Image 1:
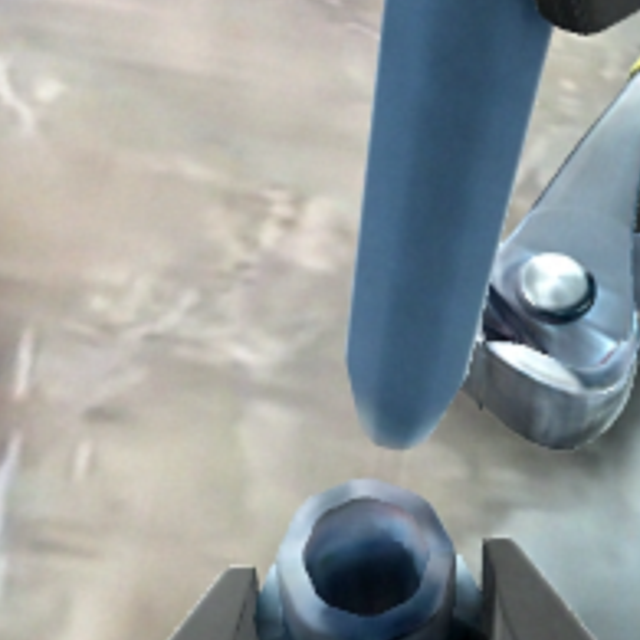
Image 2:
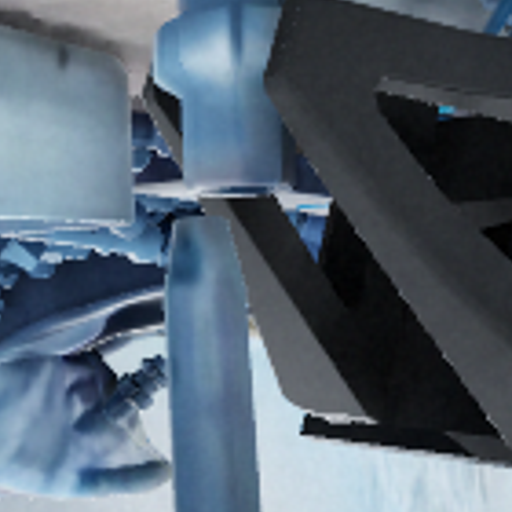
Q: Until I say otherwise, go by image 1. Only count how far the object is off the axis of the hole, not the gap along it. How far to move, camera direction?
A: 10.3 mm toward the camera.
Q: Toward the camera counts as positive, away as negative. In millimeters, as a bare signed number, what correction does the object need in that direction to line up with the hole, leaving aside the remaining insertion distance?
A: 10.3
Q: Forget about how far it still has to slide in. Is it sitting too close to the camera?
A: No
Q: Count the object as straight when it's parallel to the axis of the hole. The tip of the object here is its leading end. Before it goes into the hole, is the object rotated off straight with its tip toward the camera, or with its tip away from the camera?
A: It's rotated with its tip toward the camera.
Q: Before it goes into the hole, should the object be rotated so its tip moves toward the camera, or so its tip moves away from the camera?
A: It should be rotated so its tip moves away from the camera.
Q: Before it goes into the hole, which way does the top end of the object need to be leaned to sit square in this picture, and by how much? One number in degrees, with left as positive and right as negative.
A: 6°
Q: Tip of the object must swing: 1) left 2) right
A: 2
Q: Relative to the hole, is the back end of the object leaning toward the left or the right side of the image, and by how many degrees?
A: Toward the right side, 6 degrees
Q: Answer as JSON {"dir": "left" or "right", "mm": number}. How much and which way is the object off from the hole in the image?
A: {"dir": "right", "mm": 2.7}
